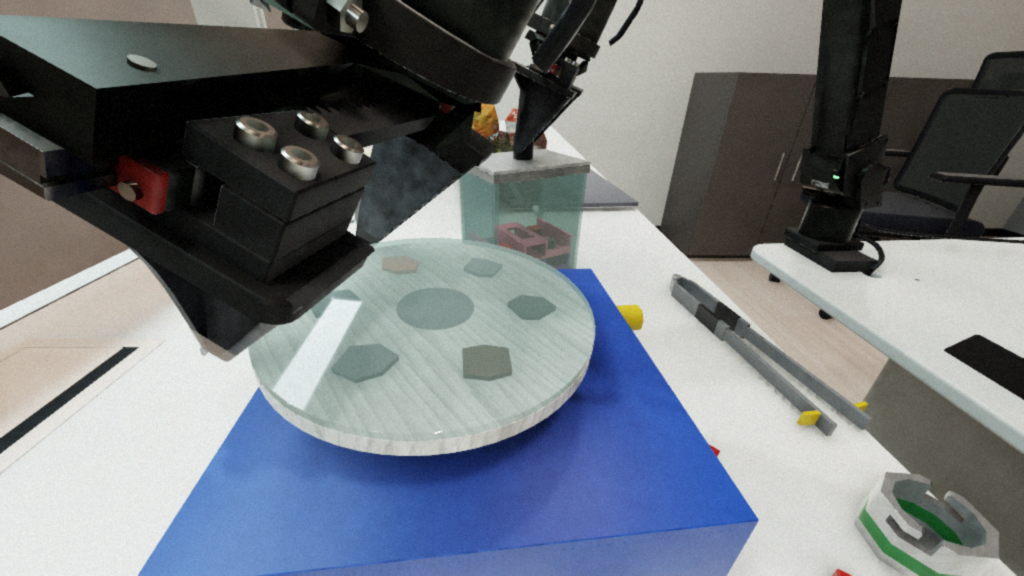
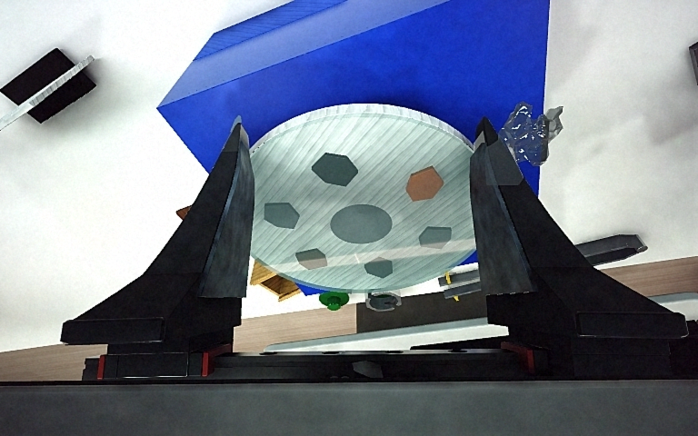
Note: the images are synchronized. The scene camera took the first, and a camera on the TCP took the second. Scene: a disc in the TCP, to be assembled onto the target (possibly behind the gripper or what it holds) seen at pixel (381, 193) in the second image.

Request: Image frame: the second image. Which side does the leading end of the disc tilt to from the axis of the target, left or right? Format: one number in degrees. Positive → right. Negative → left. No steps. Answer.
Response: +1
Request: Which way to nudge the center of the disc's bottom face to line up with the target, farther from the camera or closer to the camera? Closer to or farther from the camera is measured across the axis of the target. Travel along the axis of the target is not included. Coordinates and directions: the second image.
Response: Farther
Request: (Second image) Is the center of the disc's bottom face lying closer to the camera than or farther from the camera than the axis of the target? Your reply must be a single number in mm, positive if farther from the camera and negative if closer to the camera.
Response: -9
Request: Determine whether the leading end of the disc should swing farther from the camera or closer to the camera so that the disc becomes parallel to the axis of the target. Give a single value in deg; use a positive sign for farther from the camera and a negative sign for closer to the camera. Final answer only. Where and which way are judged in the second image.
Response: +3
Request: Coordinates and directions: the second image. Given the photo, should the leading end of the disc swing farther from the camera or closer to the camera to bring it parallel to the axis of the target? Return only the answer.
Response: Farther
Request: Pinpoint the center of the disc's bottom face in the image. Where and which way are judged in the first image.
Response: [436, 319]
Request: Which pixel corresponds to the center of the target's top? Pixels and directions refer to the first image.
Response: [467, 354]
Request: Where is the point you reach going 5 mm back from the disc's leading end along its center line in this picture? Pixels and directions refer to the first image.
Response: [435, 309]
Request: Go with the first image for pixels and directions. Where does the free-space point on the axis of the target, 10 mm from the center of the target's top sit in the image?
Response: [466, 336]
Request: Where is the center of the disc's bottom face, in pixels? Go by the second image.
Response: [360, 215]
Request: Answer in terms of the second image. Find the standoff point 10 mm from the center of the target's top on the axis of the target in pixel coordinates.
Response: [383, 205]
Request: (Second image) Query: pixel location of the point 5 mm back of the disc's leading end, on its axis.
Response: [361, 223]
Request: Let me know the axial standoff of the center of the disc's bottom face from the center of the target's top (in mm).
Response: 26
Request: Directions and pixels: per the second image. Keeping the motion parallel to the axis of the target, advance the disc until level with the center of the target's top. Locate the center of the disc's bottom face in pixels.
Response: [359, 182]
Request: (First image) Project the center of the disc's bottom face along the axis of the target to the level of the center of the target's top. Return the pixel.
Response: [440, 369]
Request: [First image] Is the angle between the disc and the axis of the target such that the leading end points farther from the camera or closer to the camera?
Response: Farther
